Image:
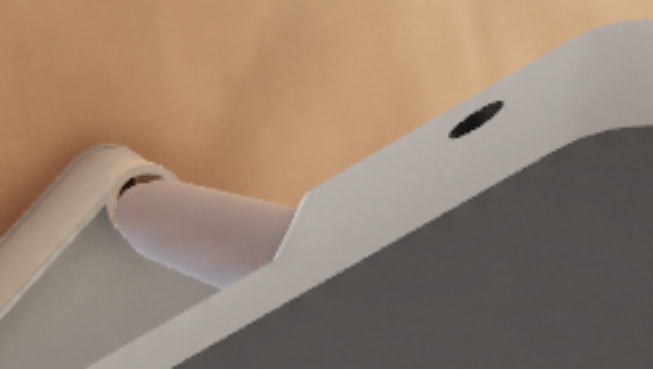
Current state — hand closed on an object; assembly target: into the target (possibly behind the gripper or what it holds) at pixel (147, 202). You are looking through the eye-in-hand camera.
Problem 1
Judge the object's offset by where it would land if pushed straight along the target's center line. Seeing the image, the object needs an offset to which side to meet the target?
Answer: The right

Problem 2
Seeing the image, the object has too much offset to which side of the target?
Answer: The left

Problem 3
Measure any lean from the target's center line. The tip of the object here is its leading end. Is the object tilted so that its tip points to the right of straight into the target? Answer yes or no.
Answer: no

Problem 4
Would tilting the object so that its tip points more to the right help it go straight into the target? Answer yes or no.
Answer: yes
